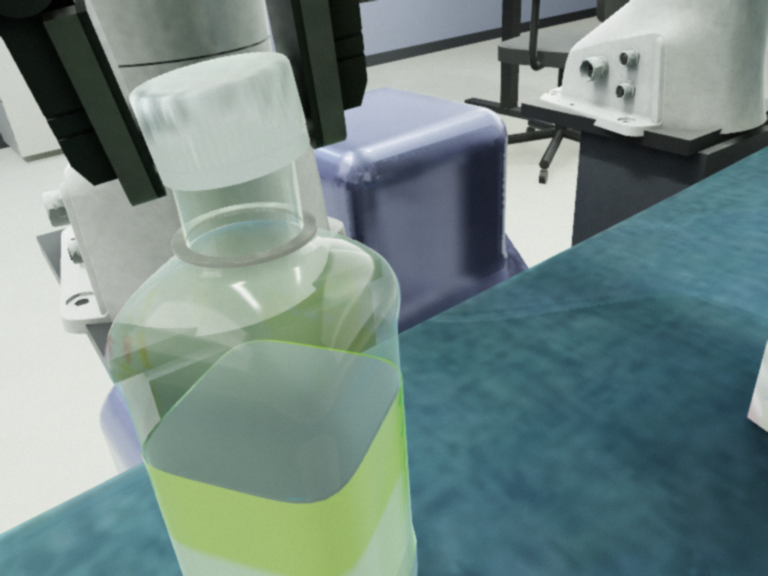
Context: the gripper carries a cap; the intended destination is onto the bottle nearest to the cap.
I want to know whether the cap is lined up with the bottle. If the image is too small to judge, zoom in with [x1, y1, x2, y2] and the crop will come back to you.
[70, 30, 420, 380]
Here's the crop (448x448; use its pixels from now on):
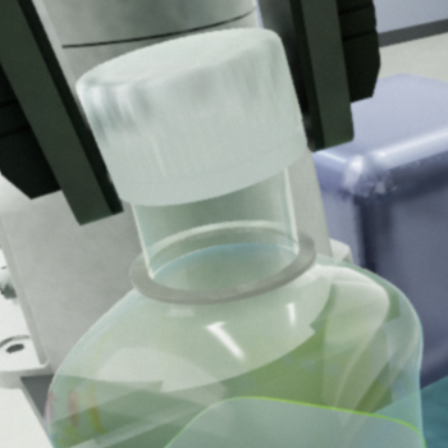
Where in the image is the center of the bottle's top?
(223, 255)
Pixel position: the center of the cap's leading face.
(211, 163)
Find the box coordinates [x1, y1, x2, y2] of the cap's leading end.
[114, 127, 307, 206]
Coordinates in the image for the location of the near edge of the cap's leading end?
(218, 196)
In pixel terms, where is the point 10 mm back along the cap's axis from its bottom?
(192, 103)
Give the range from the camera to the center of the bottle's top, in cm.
14.6 cm
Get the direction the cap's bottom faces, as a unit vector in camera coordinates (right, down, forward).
[0.18, 0.83, 0.52]
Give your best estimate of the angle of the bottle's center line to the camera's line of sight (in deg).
67 deg
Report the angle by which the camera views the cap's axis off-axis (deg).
73 deg
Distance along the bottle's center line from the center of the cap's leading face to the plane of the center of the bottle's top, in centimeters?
1.6 cm
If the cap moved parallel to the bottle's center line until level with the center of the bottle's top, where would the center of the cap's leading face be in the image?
(229, 255)
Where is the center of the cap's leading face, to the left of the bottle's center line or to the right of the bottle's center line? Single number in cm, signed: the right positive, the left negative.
0.1
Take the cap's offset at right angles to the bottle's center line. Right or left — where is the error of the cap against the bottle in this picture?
Right
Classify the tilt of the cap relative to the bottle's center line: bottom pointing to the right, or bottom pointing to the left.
right
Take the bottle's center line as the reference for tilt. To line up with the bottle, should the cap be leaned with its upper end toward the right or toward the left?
Its upper end should be leaned toward the right.
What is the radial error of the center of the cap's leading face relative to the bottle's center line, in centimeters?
0.1 cm
